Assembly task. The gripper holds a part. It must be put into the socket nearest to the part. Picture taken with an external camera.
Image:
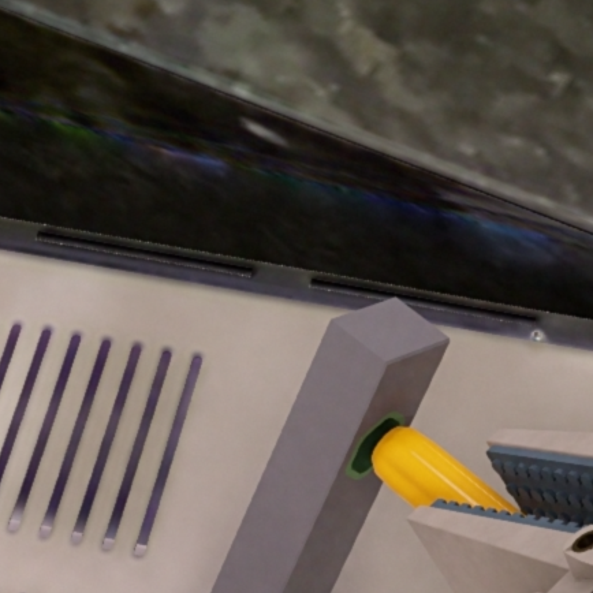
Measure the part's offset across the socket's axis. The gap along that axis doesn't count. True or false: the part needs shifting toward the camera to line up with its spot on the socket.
False

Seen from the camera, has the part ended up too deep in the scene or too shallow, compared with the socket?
Too shallow

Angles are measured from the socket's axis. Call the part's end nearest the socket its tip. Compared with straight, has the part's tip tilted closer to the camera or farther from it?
Closer to the camera.

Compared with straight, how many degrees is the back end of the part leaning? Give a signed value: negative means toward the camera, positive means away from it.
+2°

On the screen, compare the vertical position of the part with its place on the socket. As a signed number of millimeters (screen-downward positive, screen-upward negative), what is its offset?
-1.6 mm

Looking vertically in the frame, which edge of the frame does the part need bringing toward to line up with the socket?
The bottom edge

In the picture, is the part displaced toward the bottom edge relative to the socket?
No
